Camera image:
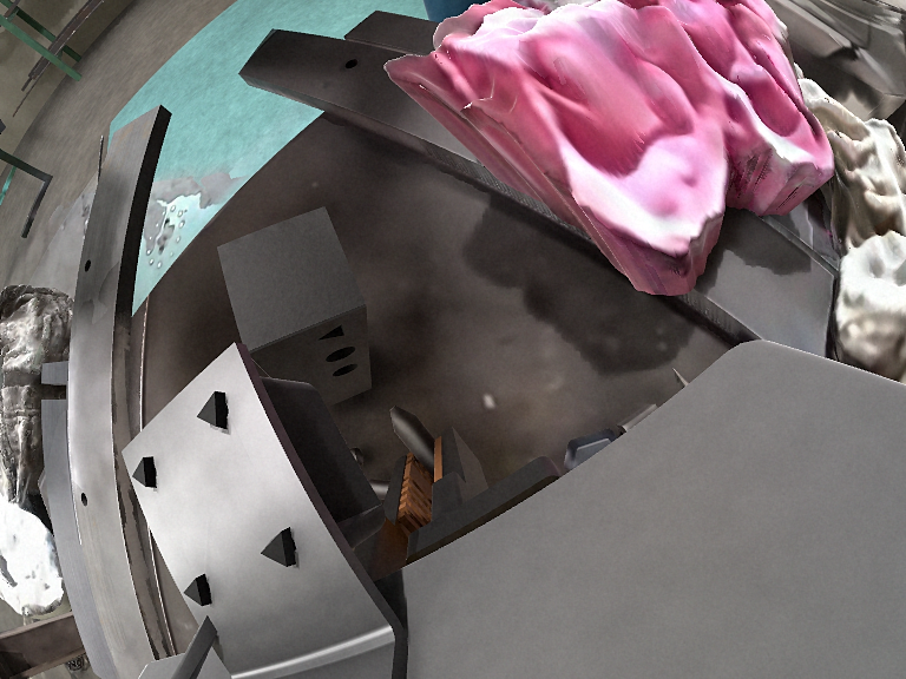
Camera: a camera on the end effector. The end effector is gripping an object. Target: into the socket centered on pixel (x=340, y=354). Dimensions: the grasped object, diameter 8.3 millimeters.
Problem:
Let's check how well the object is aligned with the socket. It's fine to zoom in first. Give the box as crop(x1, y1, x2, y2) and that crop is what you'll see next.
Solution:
crop(280, 300, 500, 520)
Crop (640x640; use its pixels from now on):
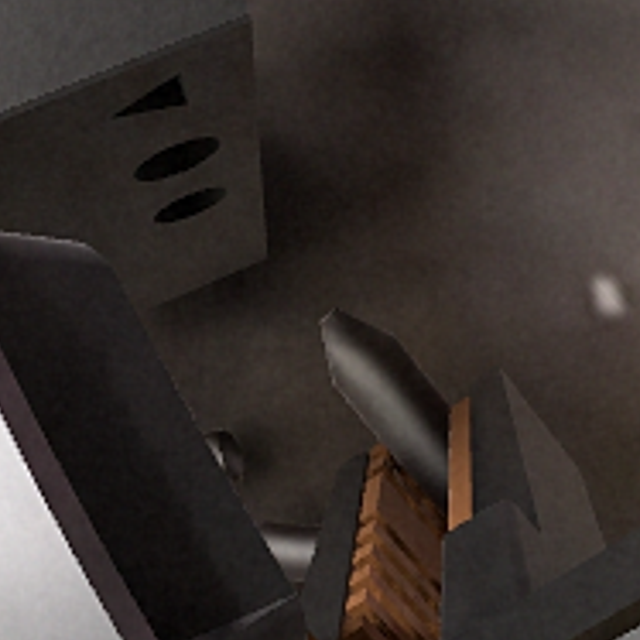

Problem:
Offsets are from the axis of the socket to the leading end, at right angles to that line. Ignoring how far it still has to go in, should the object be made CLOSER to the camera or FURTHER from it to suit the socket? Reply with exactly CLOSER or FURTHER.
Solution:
CLOSER

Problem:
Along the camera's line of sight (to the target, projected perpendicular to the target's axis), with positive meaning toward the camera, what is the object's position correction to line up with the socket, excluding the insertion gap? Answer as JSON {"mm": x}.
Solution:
{"mm": 12.0}

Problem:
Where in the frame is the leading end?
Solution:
(329, 315)

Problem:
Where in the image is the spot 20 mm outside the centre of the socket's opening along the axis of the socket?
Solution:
(256, 345)

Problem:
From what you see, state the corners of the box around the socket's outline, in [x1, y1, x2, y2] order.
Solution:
[133, 136, 220, 181]

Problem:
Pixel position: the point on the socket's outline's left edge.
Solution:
(134, 178)

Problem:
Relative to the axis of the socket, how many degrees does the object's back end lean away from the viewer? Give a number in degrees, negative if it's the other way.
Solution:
19

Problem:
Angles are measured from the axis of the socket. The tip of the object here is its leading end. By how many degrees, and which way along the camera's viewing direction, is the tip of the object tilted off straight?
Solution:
19° toward the camera

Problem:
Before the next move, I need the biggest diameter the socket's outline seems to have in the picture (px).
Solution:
94 px

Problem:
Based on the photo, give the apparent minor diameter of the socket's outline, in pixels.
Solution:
28 px

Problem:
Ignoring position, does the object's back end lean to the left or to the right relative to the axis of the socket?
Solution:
right

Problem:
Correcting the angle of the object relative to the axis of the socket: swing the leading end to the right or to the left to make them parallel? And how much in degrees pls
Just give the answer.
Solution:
right, 14°

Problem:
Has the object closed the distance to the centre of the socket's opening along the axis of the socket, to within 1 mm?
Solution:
no

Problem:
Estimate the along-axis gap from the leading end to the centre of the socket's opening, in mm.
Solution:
18.6 mm

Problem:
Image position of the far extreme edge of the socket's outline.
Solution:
(183, 171)

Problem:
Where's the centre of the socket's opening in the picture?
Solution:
(177, 159)

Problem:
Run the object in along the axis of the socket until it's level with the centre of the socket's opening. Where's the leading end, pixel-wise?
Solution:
(259, 160)
